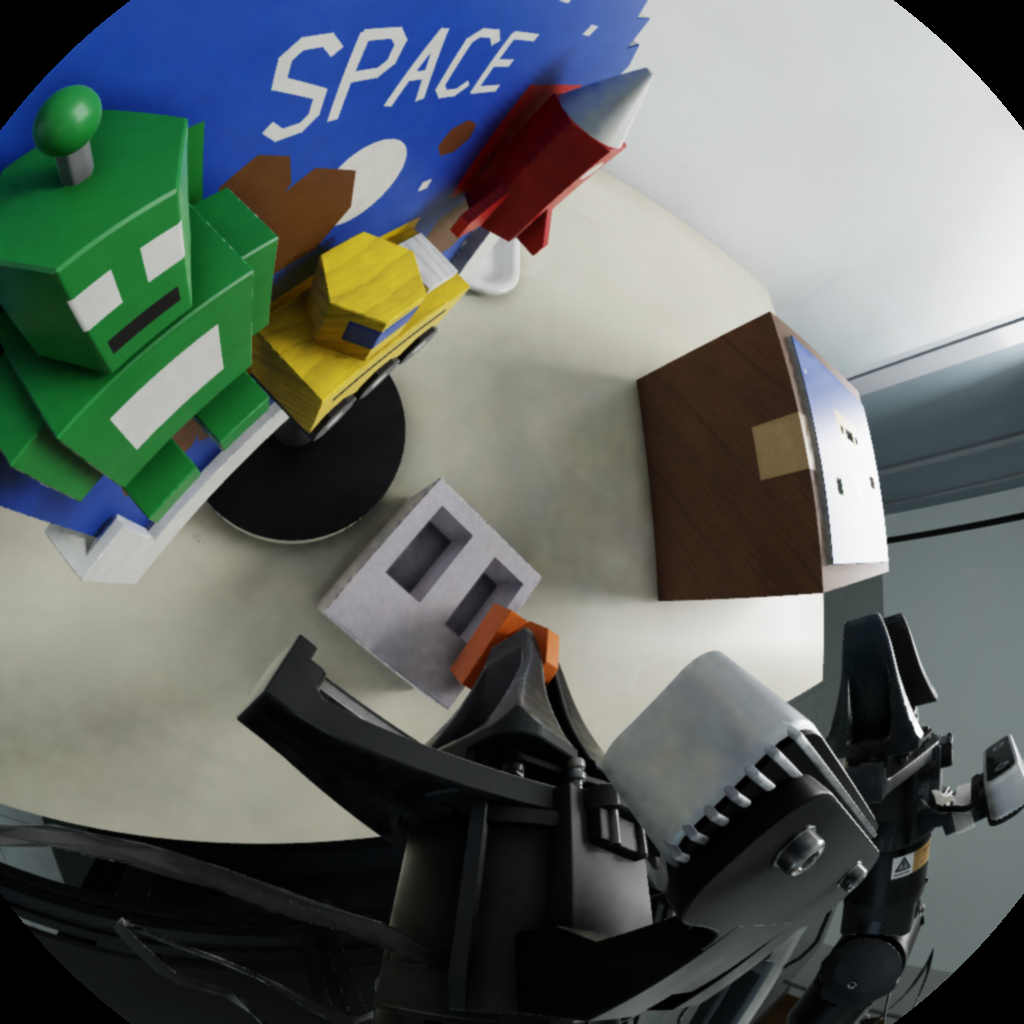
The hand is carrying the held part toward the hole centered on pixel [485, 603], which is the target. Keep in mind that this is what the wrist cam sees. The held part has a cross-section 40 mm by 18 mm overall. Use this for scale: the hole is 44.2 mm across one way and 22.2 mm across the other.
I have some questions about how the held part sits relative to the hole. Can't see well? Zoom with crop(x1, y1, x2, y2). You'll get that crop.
crop(300, 530, 590, 820)
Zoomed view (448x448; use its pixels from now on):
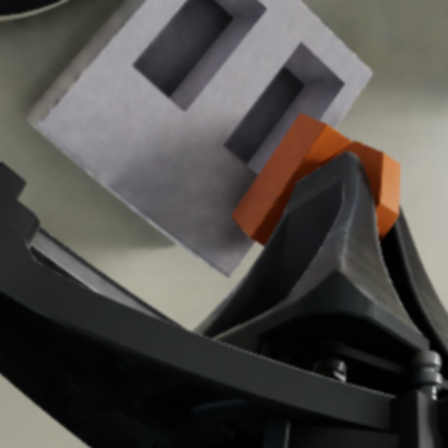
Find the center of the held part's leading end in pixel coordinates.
[287, 178]
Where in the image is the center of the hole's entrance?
[286, 113]
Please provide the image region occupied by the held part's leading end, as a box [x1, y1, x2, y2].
[230, 112, 341, 242]
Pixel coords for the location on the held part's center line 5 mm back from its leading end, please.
[292, 182]
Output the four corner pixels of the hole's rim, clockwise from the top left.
[301, 41], [345, 83], [272, 186], [222, 145]
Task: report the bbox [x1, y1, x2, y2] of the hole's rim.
[222, 41, 345, 186]
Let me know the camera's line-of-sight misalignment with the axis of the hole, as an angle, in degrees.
26.3 deg
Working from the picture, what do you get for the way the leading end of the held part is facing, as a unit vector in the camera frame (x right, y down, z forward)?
[-0.40, 0.03, 0.92]
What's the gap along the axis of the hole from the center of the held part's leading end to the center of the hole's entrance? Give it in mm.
7 mm
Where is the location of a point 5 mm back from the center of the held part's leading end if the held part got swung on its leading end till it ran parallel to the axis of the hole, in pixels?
[294, 179]
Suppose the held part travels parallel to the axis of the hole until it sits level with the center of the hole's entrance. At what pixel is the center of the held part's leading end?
[278, 176]
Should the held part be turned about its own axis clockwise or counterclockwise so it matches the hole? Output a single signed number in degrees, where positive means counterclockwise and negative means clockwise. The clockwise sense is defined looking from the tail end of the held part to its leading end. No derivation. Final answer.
-6.7
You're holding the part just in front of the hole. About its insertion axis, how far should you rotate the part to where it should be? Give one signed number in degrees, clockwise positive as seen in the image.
+6.7°
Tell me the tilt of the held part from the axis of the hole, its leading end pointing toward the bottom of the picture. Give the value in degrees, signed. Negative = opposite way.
-9.2
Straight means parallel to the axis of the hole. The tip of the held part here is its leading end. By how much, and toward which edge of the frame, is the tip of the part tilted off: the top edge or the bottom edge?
9.2° toward the top edge
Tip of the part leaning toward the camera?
No
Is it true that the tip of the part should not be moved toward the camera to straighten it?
No
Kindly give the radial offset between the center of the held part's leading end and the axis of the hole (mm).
21 mm
